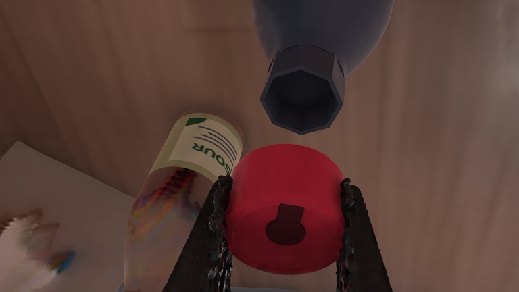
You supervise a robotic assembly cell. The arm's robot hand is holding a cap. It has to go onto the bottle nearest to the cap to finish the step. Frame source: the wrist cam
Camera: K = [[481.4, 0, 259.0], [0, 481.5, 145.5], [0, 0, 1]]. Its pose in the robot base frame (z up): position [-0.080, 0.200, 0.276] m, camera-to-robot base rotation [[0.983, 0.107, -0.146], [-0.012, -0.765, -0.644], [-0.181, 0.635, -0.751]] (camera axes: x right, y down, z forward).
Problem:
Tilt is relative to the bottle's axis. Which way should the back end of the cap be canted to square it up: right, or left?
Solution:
It should be canted left.

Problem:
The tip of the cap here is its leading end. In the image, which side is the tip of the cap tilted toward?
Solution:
Left

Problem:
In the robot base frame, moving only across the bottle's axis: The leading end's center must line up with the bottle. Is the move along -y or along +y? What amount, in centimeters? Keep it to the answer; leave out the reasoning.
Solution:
+y, 0.72 cm

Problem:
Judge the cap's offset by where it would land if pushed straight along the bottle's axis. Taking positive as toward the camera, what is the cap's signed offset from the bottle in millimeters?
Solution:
-7.2 mm

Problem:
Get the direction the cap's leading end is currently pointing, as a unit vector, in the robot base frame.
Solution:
[-0.08, 0.02, -1.00]

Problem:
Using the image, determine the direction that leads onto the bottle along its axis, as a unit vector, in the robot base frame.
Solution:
[0.00, 0.00, -1.00]

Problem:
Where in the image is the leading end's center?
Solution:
(287, 185)

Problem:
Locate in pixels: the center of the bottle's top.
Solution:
(300, 102)

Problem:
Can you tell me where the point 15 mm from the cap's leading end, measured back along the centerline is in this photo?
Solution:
(284, 228)

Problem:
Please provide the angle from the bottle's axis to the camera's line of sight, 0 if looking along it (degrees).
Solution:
35°

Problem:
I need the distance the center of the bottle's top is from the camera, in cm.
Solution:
15.4 cm

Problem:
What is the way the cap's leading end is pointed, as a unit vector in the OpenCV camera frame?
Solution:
[0.10, -0.66, 0.75]

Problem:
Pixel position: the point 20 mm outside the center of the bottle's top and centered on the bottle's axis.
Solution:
(292, 141)

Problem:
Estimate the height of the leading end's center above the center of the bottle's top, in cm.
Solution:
3.07 cm

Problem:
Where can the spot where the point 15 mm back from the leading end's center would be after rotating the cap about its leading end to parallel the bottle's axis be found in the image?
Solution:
(279, 226)

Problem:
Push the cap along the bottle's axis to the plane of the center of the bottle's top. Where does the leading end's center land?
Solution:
(300, 120)
